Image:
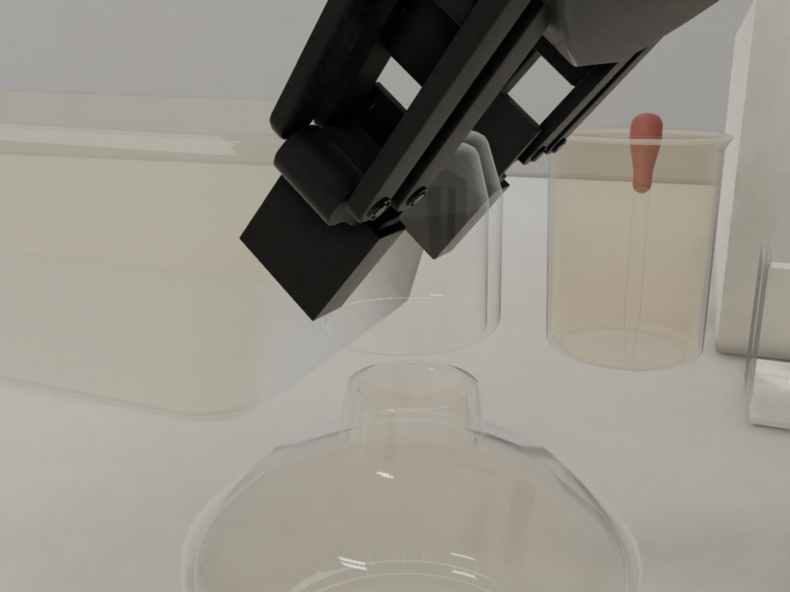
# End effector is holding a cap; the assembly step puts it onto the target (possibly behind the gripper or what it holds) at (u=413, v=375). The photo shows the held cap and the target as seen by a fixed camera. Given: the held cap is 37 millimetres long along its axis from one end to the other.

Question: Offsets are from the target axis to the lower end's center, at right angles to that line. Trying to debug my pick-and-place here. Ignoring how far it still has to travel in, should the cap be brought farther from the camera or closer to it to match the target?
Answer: Farther
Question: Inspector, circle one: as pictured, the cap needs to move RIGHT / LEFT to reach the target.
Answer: Right
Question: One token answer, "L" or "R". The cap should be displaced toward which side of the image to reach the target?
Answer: R
